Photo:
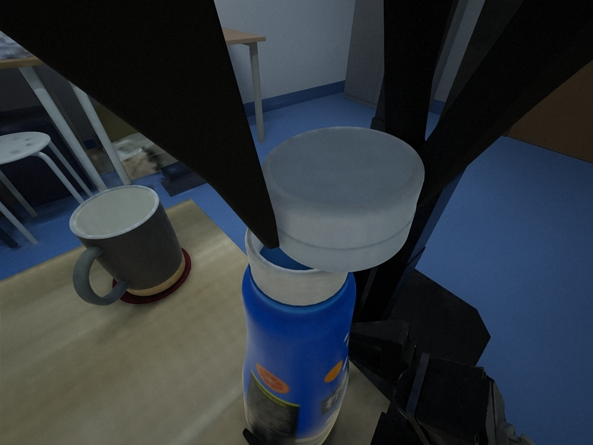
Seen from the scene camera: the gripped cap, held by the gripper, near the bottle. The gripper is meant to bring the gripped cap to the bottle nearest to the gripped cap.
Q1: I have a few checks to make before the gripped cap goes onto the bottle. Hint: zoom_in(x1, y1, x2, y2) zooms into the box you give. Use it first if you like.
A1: zoom_in(170, 10, 520, 360)
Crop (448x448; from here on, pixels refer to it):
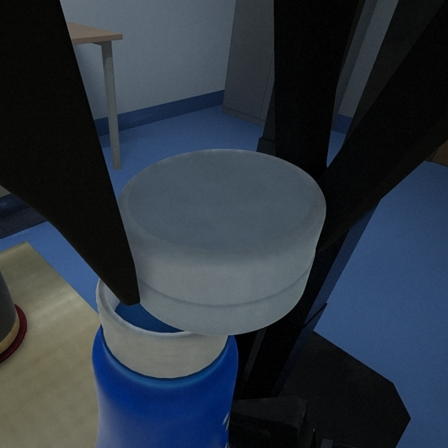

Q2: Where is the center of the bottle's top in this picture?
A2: (166, 282)

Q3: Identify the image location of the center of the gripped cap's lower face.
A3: (214, 265)

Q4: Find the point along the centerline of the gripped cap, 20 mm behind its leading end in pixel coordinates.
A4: (215, 191)

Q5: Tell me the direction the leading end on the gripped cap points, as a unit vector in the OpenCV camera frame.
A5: [0.10, 0.71, 0.70]

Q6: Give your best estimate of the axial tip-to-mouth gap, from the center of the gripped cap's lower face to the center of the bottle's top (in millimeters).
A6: 5 mm

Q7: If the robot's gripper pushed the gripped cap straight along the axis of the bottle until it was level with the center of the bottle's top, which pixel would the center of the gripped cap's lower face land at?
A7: (211, 280)

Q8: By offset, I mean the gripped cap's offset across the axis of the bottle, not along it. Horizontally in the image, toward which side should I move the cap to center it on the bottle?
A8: The left.

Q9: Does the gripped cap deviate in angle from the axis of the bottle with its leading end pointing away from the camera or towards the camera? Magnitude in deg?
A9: Away, 2°

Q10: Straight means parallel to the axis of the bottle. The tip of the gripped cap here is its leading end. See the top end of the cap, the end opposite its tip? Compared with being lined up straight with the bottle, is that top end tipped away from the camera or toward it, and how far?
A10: Toward the camera, 2 degrees.

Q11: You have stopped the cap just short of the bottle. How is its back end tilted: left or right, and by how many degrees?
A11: Left, 6°

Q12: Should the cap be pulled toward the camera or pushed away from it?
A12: pulled

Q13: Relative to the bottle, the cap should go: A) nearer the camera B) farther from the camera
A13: A
